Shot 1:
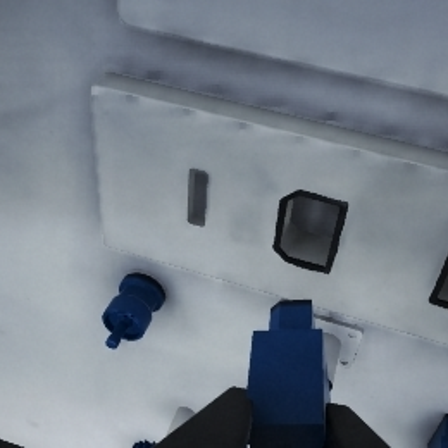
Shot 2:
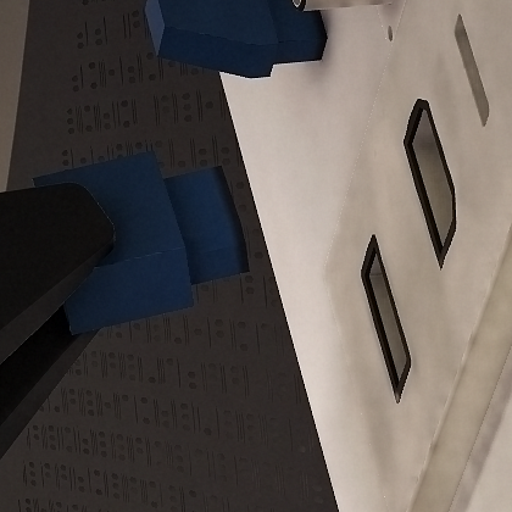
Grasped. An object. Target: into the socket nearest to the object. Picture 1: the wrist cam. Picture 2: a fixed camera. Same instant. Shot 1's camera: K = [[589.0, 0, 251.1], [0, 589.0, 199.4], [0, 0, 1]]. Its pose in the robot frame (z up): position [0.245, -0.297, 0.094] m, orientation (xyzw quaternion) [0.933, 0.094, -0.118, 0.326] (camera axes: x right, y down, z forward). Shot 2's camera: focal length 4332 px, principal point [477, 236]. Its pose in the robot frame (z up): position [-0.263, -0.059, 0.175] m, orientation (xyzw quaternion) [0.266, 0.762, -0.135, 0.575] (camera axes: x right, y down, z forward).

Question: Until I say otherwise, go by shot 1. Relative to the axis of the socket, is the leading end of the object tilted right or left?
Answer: Left
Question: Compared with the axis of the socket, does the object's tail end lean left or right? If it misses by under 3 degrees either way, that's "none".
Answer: Right
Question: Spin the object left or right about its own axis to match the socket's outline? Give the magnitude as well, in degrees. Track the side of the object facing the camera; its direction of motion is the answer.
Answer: 14.5 degrees right
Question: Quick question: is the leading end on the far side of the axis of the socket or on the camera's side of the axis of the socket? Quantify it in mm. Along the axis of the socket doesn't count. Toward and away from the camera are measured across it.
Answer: 1 mm to the camera's side
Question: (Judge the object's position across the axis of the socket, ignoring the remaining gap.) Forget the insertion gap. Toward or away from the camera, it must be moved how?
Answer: Away from the camera
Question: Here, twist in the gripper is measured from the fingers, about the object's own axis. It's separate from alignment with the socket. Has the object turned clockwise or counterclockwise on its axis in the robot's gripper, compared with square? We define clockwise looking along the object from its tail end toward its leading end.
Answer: Counterclockwise
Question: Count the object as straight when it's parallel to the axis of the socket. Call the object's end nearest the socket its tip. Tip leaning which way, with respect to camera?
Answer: Away from the camera.
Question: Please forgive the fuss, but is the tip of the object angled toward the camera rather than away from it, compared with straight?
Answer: No
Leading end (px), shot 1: [295, 329]
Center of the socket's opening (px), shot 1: [307, 232]
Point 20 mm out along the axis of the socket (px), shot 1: [287, 293]
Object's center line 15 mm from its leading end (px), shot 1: [292, 397]
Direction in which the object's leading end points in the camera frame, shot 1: [0.08, -0.61, 0.79]
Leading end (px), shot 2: [233, 213]
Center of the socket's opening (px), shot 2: [431, 176]
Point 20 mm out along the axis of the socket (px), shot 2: [298, 189]
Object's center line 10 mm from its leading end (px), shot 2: [165, 229]
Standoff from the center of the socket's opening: 29 mm
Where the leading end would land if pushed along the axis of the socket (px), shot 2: [427, 194]
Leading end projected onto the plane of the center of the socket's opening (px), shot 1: [323, 234]
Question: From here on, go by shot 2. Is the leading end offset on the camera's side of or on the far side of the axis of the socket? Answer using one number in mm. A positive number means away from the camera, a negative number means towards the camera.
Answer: +3
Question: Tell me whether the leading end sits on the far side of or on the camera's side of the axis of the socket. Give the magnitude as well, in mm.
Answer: 3 mm to the far side
